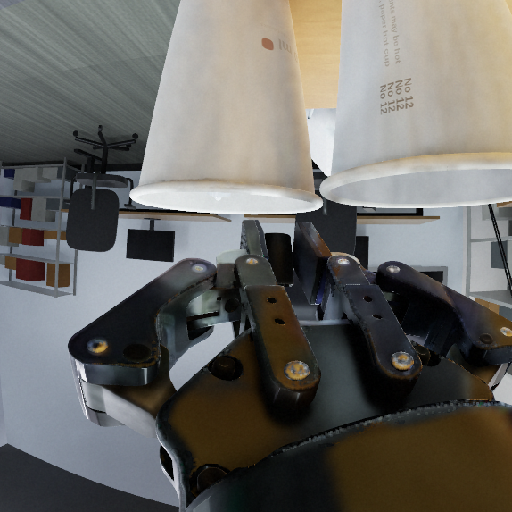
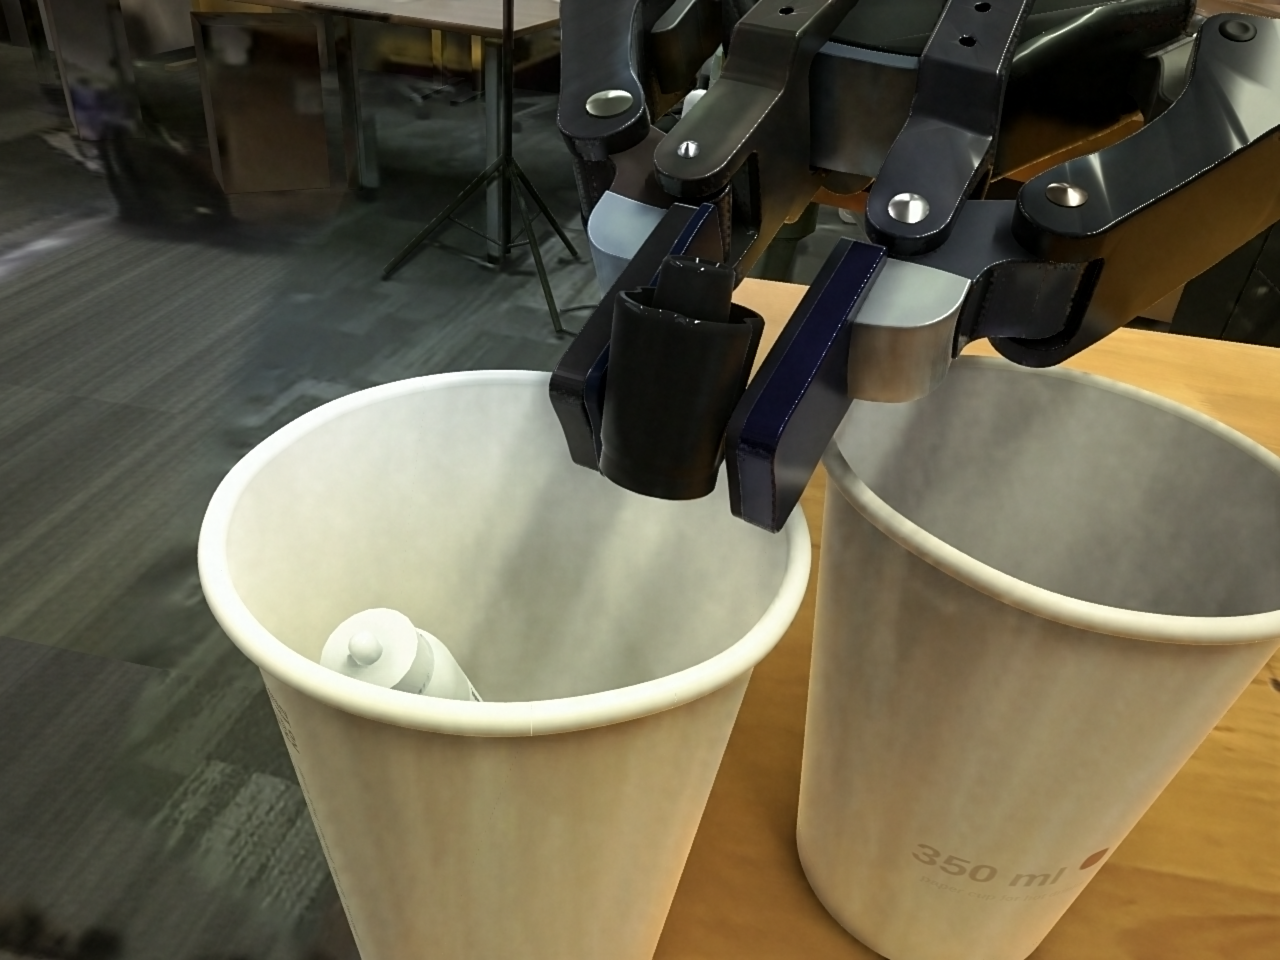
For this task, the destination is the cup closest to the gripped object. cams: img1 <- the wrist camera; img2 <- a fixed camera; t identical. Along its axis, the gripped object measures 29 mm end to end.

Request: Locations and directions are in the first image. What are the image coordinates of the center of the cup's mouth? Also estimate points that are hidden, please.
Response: (226, 205)

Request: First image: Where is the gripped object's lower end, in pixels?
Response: (274, 236)

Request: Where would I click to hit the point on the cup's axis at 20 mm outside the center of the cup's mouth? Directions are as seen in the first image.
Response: (224, 248)

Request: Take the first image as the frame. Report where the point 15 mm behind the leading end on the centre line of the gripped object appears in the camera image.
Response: (274, 267)

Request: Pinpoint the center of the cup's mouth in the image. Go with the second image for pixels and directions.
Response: (519, 498)

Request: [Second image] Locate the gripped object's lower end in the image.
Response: (656, 477)

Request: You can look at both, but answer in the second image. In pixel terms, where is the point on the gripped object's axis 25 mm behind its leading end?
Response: (694, 291)

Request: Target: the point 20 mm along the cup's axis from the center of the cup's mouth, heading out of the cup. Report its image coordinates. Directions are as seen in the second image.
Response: (521, 378)

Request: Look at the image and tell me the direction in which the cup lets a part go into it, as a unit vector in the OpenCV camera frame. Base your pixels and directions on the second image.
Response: [-0.08, 0.84, 0.53]

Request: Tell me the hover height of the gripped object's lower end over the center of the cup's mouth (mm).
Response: 13.3 mm

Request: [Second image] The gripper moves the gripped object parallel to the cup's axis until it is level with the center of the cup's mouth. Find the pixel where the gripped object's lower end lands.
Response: (648, 557)

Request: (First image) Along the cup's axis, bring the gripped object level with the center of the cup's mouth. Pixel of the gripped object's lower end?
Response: (275, 208)

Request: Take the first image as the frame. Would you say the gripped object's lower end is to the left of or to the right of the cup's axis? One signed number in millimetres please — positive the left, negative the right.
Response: -22.8

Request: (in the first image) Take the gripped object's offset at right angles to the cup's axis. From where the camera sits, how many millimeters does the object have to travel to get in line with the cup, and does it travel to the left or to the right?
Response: 22.8 mm, to the left

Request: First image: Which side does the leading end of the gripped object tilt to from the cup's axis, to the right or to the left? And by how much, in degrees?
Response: Left, 1.4°

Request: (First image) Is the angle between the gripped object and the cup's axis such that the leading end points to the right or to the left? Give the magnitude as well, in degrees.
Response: Left, 1.4°

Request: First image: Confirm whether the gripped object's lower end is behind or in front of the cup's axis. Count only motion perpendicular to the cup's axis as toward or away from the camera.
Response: Behind

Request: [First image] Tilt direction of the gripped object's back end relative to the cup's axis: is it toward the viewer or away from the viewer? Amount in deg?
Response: Toward, 11.8°

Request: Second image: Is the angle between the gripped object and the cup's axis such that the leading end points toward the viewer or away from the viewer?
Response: Toward

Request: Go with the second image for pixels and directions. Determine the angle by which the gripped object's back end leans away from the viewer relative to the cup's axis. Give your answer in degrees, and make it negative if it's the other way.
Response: 10.3
